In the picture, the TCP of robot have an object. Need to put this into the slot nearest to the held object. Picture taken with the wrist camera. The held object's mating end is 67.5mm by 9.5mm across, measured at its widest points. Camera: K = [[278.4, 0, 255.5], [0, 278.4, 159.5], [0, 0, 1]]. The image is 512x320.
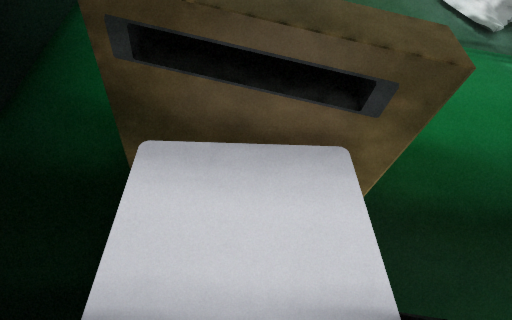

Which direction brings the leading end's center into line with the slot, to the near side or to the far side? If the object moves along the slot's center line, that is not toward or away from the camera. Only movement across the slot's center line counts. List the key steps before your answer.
Leading end at [246, 152], slot at [250, 69]
Gap along the axis ≈ 7.4 mm
Pushed straight in, it lands at [249, 136]
Its miss has a component of 63.9 px to the far side
Scale that way ≈ 2.46 px/mm
Offset = 63.9 / 2.46 = 26.0 mm
Final answer: near side

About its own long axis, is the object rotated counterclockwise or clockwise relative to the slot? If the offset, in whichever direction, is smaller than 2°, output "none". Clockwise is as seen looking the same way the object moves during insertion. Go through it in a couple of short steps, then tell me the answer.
Across its leading end, its midline runs from [145, 149] to [341, 154]
Matched to the slot, that would run from [144, 142] to [338, 160]
So it's rolled about 5° counterclockwise
Final answer: counterclockwise

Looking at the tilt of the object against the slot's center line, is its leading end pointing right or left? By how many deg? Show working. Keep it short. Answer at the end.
Leading end at [246, 152]
30 mm back along its center line: [245, 236]
If it were straight, that would be at [226, 234]
The difference has a component of 19.2 px right
At about 3.73 px/mm, that's 19.2 / 3.73 = 5.1 mm
Its tail end leans asin(5.1 / 30) = 10° that way, so its leading end points left
Final answer: left, 10°

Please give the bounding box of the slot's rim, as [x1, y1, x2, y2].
[126, 22, 378, 111]

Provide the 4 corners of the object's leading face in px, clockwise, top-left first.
[142, 139], [346, 145], [337, 163], [149, 158]

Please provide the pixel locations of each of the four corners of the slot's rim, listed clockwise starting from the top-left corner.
[126, 22], [378, 81], [360, 111], [133, 59]

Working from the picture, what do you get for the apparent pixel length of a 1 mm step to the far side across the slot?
3.1
